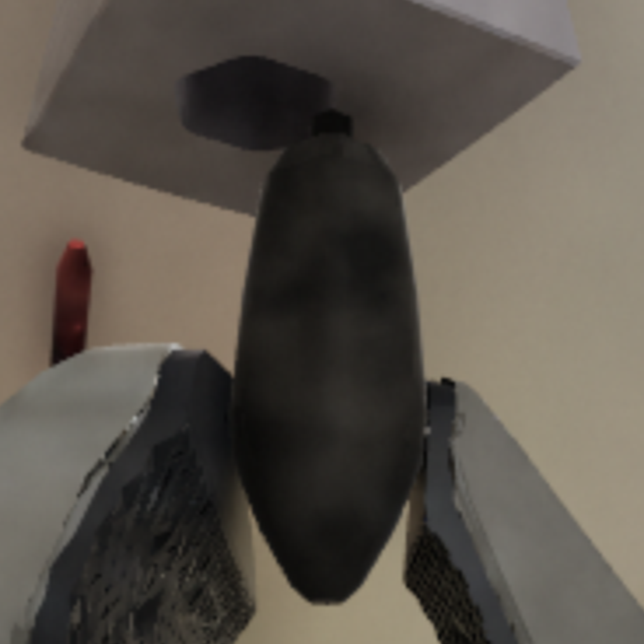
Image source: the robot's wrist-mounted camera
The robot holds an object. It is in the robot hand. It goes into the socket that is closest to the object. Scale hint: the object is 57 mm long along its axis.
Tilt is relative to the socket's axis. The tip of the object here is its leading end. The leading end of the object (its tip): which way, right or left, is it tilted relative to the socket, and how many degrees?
Right, 2°
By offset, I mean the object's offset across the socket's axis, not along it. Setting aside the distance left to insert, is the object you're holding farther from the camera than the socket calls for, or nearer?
Farther
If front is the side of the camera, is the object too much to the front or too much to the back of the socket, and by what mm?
Too much to the back, 2.1 mm.
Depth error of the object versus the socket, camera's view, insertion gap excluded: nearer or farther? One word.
farther
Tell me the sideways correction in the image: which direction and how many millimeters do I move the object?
Left, 9.4 mm
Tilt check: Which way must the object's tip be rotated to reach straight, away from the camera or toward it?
The tip must be rotated 10° toward the camera.
